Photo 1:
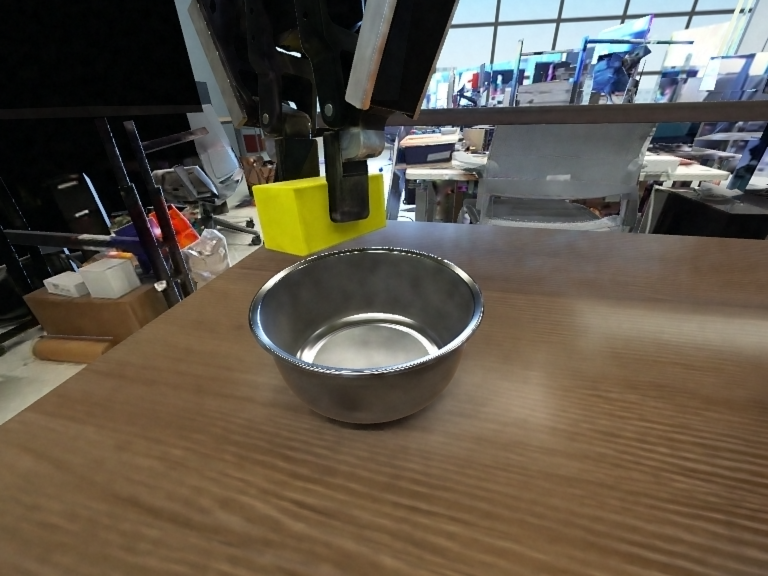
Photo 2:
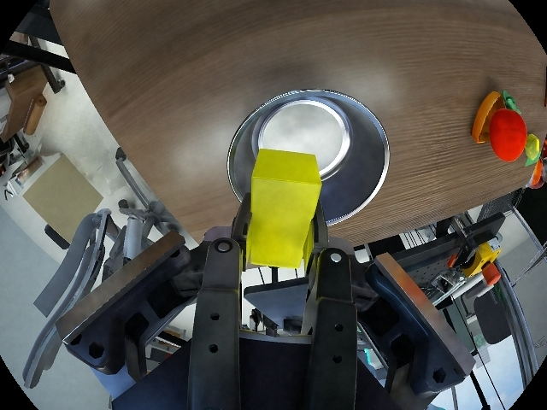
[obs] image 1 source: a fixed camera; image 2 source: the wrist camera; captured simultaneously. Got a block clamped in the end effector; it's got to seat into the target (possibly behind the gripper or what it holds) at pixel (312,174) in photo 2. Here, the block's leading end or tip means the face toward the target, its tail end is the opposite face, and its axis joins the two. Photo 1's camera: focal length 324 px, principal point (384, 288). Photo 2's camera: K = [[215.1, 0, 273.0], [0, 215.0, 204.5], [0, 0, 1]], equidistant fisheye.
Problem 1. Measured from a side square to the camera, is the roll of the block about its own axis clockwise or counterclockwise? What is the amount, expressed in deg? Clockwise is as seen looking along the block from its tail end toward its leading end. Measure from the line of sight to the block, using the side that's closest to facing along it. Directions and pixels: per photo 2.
clockwise, 3°
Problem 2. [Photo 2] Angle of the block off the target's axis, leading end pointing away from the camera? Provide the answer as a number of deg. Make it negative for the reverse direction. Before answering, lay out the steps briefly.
Leading end at (282, 196)
20 mm back along its center line: (280, 219)
If it were straight, that would be at (283, 221)
The difference has a component of 2.7 px towards the camera
At about 1.32 px/mm, that's 2.7 / 1.32 = 2.0 mm
Its tail end leans asin(2.0 / 20) = 6° that way, so its leading end points away from the camera
Final answer: 6
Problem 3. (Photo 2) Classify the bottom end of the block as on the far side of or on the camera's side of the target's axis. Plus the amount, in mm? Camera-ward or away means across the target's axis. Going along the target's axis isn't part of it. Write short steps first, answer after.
Photo 2: leading end at (282, 196), target at (312, 174)
Photo 1: leading end at (330, 237), target at (366, 291)
Let g be the gap along the axis, d the offset away from photo 2's camera, and s the offset to the right in photo 2
s ≈ -21.6 mm
In photo 2 it looks 7.9 mm out along the axis: 0.59 g + 0.8 d + 0.1 s = 7.9
In photo 1 it looks 29.2 mm out along the axis: 0.86 g - 0.46 d - 0.21 s = 29.2
Solving: g = 25.4 mm, d = -6.1 mm
Final answer: camera's side, 6.1 mm
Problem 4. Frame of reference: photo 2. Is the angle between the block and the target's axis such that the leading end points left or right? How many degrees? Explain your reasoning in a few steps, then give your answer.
Leading end at (282, 196)
20 mm back along its center line: (280, 219)
If it were straight, that would be at (283, 221)
The difference has a component of 2.7 px left
At about 1.91 px/mm, that's 2.7 / 1.91 = 1.4 mm
Its tail end leans asin(1.4 / 20) = 4° that way, so its leading end points right
Final answer: right, 4°
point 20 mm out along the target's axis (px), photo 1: (364, 256)
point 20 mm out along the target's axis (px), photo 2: (317, 192)
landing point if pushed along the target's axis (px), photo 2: (280, 172)
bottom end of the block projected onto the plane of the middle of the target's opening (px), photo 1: (335, 280)
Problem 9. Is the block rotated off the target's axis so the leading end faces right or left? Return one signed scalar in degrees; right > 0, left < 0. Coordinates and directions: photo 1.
1
